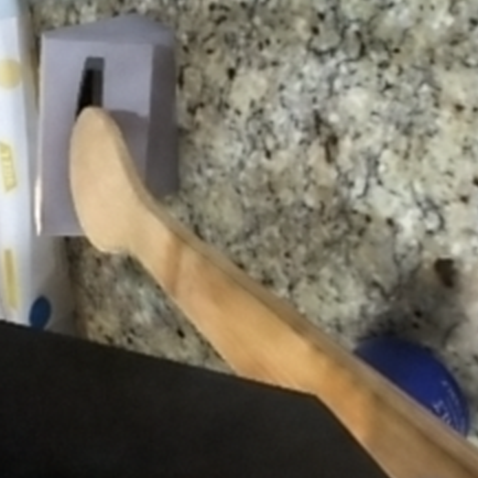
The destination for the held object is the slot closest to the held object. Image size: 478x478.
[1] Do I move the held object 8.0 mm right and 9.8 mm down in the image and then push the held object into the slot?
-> No. That move goes the wrong way. Swing the held object's rear end 8.9 degrees left, pivoting on its leading end. Shift the held object 8.0 mm right and 9.8 mm up in the image. Then push it straight in.
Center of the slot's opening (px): [87, 132]
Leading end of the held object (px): [73, 155]
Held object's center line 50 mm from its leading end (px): [102, 183]
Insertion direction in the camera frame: [-0.18, -0.20, 0.96]
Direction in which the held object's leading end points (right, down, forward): [-0.33, -0.21, 0.92]

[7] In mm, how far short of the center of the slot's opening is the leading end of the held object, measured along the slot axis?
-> Hard to tell when looking along the axis: about 0 to 33 mm. A side view would help.
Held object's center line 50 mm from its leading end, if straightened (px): [84, 183]
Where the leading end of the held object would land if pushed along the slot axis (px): [72, 152]
